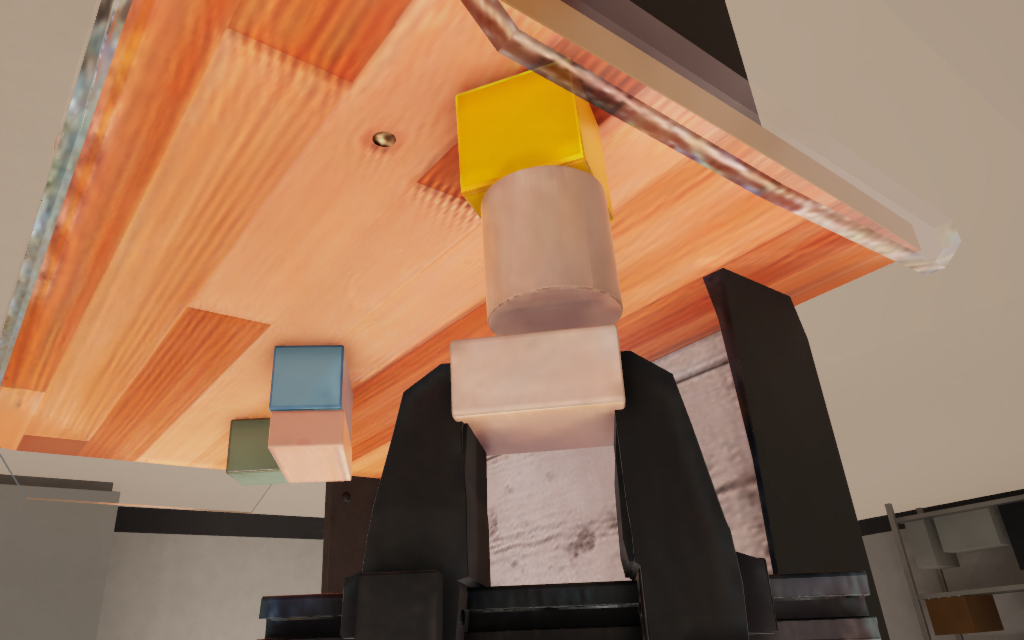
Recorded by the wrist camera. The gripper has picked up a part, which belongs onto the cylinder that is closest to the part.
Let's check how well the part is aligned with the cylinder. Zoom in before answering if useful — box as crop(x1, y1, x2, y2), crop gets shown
crop(290, 150, 660, 520)
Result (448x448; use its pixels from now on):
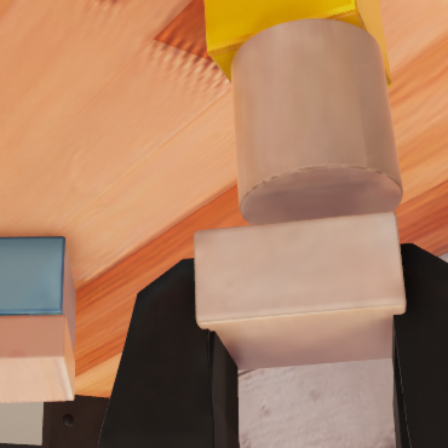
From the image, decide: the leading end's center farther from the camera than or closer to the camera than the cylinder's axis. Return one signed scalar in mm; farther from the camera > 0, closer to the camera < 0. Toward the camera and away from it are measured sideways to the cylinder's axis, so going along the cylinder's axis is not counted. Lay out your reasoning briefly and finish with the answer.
Leading end at (302, 254), cylinder at (321, 205)
Gap along the axis ≈ 12.4 mm
Pushed straight on, it lands at (296, 185)
Its miss has a component of 22.8 px closer to the camera
Scale that way ≈ 2.54 px/mm
Offset = 22.8 / 2.54 = 9.0 mm
=> -9.0
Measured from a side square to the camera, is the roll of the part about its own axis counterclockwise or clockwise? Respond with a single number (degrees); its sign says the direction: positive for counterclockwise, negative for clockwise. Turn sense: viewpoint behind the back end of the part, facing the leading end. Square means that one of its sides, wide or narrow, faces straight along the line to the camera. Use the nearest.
4
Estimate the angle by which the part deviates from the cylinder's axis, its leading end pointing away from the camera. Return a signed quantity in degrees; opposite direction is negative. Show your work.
Leading end at (302, 254)
10 mm back along its center line: (306, 313)
If it were straight, that would be at (308, 313)
The difference has a component of 0.1 px farther from the camera
At about 2.01 px/mm, that's 0.1 / 2.01 = 0.0 mm
Its back end leans asin(0.0 / 10) = 0° that way
=> 0
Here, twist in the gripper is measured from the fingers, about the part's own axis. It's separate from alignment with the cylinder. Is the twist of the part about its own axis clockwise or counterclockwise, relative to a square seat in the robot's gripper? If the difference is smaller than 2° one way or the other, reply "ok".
ok
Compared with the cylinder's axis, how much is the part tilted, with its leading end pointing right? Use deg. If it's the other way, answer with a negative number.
1
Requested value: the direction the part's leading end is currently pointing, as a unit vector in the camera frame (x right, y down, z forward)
[-0.05, -0.91, 0.42]
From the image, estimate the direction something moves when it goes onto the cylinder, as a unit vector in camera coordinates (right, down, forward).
[-0.07, -0.90, 0.43]
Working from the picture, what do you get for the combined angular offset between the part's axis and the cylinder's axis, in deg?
1°
